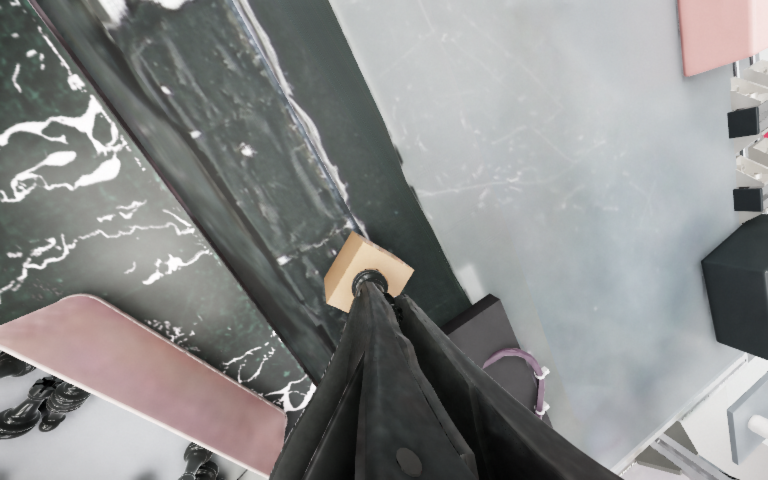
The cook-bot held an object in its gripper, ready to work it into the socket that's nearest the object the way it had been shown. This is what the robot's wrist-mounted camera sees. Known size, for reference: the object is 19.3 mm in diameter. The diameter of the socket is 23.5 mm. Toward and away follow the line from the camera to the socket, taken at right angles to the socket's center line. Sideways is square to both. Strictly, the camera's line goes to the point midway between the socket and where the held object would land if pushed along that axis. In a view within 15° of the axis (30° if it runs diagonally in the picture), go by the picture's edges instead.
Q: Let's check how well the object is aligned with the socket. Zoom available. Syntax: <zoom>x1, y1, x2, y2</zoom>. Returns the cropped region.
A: <zoom>310, 230, 420, 340</zoom>
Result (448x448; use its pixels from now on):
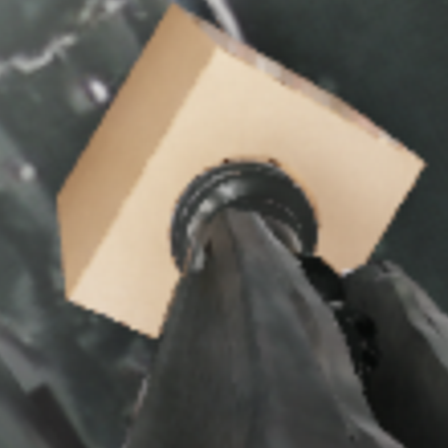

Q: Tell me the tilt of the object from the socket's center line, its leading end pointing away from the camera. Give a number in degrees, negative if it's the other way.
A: -1

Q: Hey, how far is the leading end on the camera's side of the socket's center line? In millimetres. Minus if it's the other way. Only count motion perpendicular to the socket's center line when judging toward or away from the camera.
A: 8

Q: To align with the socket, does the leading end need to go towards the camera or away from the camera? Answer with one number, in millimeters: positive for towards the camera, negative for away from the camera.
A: -8

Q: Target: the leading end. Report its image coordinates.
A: (240, 228)

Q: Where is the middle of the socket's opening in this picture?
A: (245, 230)

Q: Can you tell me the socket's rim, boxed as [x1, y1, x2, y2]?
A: [168, 155, 319, 302]

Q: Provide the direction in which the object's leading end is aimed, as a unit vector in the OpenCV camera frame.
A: [-0.27, -0.17, 0.95]

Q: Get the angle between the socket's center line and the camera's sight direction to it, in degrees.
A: 24 degrees

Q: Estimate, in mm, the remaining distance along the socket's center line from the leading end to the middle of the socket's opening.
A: 18 mm

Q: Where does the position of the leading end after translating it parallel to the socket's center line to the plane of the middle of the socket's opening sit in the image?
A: (216, 187)

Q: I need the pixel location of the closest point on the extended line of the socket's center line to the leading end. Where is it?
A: (272, 275)

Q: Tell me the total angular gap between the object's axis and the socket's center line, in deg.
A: 1 degree
